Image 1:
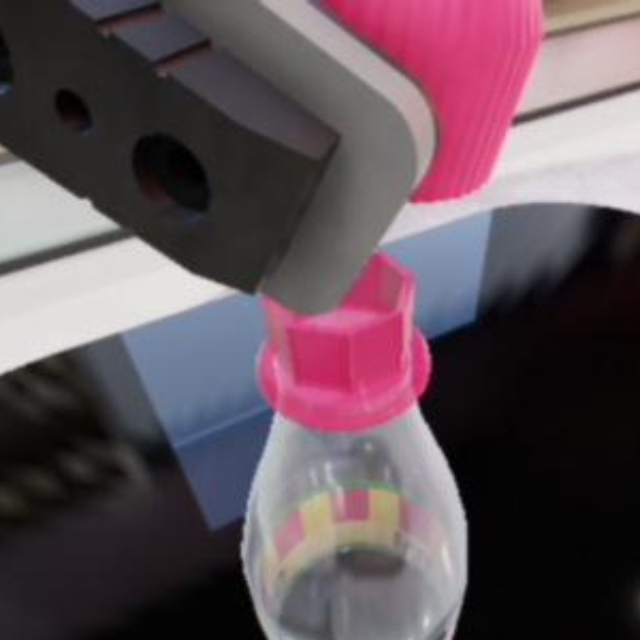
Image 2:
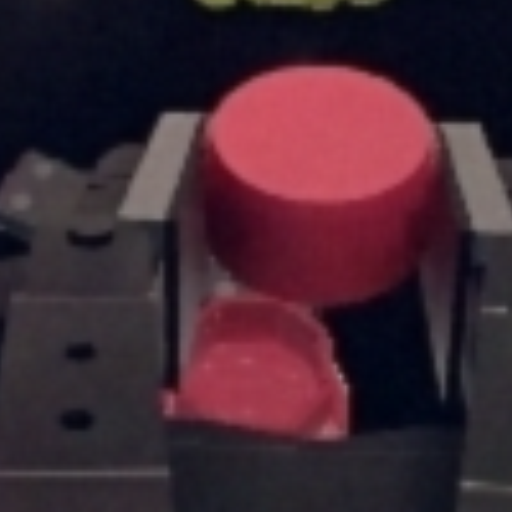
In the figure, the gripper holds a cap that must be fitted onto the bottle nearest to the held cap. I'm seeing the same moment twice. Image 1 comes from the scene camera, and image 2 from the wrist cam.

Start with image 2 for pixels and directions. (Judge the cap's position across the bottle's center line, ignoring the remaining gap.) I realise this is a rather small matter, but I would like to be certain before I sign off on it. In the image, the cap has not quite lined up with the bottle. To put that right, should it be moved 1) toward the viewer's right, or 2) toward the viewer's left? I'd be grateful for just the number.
2
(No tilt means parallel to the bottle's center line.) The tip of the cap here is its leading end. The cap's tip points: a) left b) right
b
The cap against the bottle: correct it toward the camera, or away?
toward the camera
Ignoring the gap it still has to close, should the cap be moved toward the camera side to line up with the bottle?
Yes
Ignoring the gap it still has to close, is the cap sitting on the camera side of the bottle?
No
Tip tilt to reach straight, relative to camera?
11° away from the camera.
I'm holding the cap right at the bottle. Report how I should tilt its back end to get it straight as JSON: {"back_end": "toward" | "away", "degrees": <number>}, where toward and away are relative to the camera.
{"back_end": "toward", "degrees": 11}
